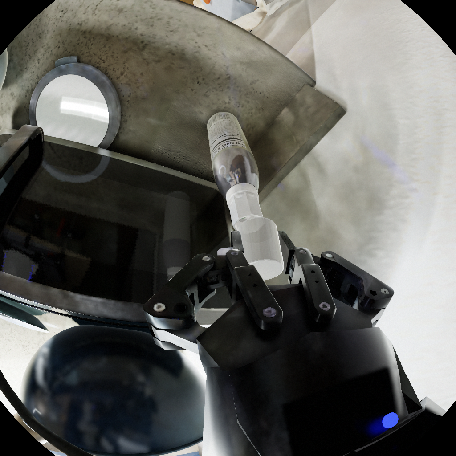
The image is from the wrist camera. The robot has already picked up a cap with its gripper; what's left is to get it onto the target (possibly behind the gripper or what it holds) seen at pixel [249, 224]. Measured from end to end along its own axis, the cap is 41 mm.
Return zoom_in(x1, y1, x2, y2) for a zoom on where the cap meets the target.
zoom_in(210, 200, 310, 300)
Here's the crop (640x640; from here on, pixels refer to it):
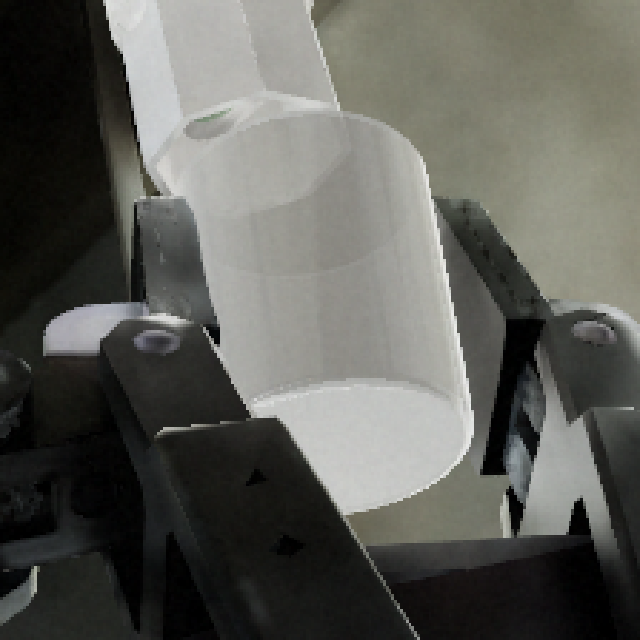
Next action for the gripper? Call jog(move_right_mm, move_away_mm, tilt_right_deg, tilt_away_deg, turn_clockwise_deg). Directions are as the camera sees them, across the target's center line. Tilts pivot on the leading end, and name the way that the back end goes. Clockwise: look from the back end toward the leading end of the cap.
jog(-5.4, -2.0, 5, 8, 0)
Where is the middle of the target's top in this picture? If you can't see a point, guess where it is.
[249, 158]
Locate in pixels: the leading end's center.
[300, 200]
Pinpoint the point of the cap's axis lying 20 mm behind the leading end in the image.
[318, 316]
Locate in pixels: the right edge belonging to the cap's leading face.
[426, 176]
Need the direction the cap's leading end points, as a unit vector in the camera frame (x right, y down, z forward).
[-0.02, -0.74, 0.67]
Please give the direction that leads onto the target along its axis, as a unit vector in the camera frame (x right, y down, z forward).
[-0.14, -0.80, 0.58]
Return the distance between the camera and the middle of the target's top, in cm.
17.8 cm
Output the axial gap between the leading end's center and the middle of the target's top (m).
0.0078
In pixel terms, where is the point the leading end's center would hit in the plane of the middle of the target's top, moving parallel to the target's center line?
[288, 156]
